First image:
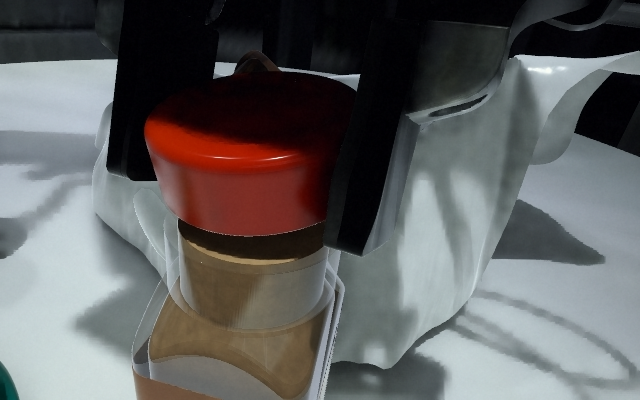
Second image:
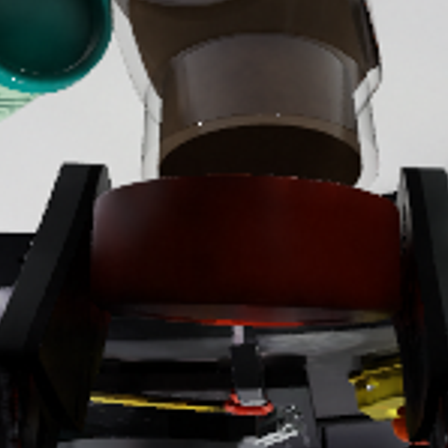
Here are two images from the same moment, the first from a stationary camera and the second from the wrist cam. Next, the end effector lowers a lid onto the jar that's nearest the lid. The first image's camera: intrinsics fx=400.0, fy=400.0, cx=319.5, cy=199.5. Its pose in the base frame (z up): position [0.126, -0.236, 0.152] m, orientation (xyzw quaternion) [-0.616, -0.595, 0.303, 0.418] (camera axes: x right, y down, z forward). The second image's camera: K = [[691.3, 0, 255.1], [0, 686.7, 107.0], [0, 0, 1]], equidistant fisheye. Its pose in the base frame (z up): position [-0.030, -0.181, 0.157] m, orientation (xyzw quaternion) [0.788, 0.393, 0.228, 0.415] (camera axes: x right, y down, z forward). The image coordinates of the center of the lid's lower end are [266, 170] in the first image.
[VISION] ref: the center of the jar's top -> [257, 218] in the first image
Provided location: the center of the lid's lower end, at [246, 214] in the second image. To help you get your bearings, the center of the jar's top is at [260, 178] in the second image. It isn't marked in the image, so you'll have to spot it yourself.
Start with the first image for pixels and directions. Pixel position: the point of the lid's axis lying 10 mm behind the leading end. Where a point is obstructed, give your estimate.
[261, 129]
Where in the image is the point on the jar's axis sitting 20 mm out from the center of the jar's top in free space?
[262, 130]
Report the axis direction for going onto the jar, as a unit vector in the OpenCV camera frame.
[-0.12, 0.88, 0.47]
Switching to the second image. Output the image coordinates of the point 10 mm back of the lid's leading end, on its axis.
[244, 281]
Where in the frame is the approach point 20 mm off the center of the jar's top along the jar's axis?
[264, 297]
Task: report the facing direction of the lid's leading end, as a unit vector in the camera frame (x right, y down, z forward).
[0.03, -0.93, 0.37]
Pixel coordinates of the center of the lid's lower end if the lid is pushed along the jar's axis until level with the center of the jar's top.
[245, 162]
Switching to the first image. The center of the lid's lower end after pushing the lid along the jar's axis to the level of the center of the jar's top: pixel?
[264, 205]
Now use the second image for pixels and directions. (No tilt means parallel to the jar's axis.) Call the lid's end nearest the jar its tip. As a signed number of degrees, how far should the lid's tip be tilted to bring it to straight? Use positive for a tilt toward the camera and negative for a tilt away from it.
-12°
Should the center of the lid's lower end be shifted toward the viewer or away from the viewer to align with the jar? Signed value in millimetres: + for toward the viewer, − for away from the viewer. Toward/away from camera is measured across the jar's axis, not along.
-5.6
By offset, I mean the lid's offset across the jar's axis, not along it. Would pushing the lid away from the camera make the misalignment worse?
No
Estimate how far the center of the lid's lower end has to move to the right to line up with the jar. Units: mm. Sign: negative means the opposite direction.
2.2
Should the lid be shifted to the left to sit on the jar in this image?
No
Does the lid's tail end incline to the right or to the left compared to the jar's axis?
Left
